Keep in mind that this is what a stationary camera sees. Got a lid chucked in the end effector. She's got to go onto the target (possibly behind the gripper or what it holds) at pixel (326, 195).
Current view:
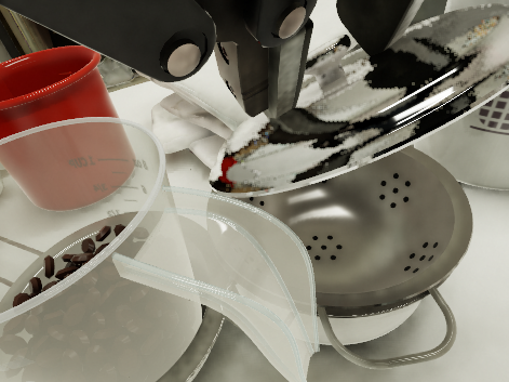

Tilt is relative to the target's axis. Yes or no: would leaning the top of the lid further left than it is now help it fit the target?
no
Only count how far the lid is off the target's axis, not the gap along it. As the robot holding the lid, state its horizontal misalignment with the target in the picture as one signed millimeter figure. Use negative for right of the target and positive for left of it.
-3.6 mm
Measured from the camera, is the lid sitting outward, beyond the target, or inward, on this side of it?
Inward
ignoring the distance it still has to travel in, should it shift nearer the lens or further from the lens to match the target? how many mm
further from the lens, 3.1 mm
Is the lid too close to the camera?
Yes.
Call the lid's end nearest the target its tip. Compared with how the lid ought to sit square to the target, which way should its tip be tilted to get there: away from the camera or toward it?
Away from the camera
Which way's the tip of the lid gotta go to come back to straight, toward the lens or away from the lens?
Away
